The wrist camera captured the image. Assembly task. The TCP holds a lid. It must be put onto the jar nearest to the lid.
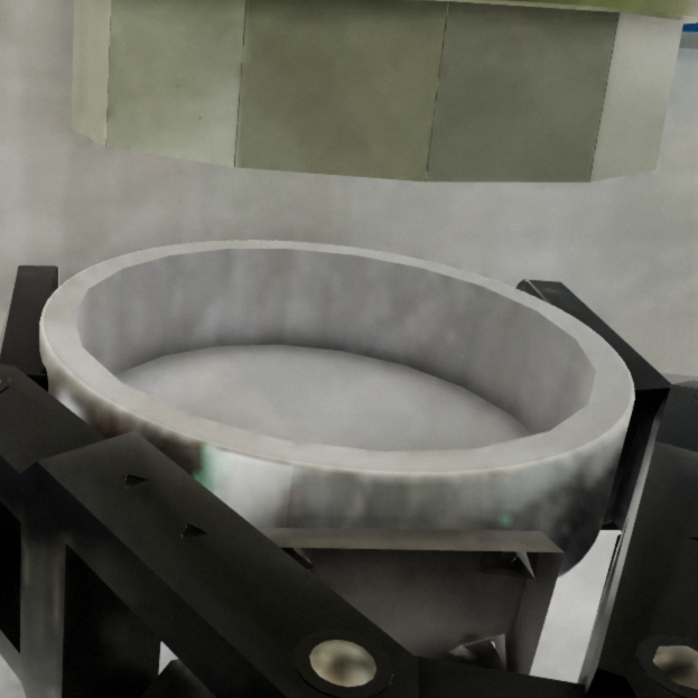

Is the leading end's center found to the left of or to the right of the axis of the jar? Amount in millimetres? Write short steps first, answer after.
Leading end at [325, 326], jar at [347, 142]
Gap along the axis ≈ 23.8 mm
Pushed straight on, it lands at [346, 142]
Its miss has a component of 0.7 px left
Scale that way ≈ 8.23 px/mm
Offset = 0.7 / 8.23 = 0.1 mm
Answer: Left, 0.1 mm
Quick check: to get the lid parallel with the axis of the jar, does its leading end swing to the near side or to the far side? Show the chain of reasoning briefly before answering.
Leading end at [325, 326]
10 mm back along its center line: [316, 395]
If it were straight, that would be at [317, 398]
The difference has a component of 2.2 px to the far side
At about 2.55 px/mm, that's 2.2 / 2.55 = 0.9 mm
Its tail end leans asin(0.9 / 10) = 5° that way, so its leading end points to the near side
Answer: Far side
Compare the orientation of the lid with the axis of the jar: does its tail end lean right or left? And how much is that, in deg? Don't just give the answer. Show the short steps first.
Leading end at [325, 326]
10 mm back along its center line: [316, 395]
If it were straight, that would be at [317, 398]
The difference has a component of 1.7 px left
At about 7.59 px/mm, that's 1.7 / 7.59 = 0.2 mm
Its tail end leans asin(0.2 / 10) = 1° that way, so its leading end points right
Answer: Left, 1°
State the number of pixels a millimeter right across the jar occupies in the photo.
8.2
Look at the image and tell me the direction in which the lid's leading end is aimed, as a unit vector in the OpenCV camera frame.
[0.05, -0.92, -0.39]
